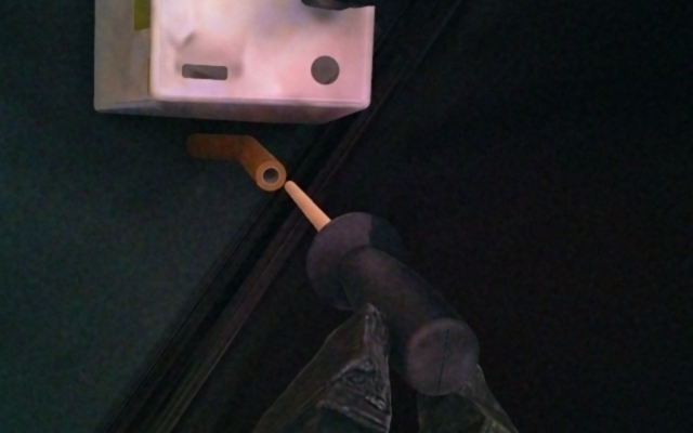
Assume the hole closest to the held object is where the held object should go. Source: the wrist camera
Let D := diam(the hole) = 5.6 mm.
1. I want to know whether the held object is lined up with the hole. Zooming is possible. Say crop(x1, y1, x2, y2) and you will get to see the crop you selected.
crop(220, 130, 330, 240)
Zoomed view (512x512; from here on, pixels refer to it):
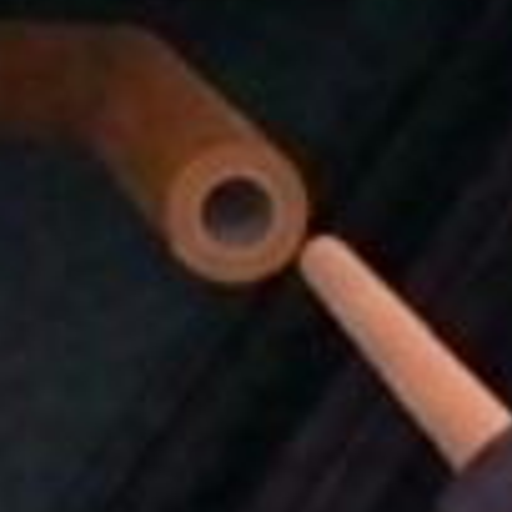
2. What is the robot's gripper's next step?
Shift the held object 4 mm to the left and 1 mm toward the top of the picture. Then guide it straight in.
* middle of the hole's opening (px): (237, 213)
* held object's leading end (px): (322, 258)
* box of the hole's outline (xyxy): [200, 176, 274, 249]
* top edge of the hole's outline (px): (236, 175)
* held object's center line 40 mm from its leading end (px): (452, 406)
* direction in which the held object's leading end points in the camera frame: [-0.27, -0.26, 0.93]
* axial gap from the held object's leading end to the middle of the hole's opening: 10 mm
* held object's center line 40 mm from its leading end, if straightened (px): (462, 402)
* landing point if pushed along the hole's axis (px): (292, 227)
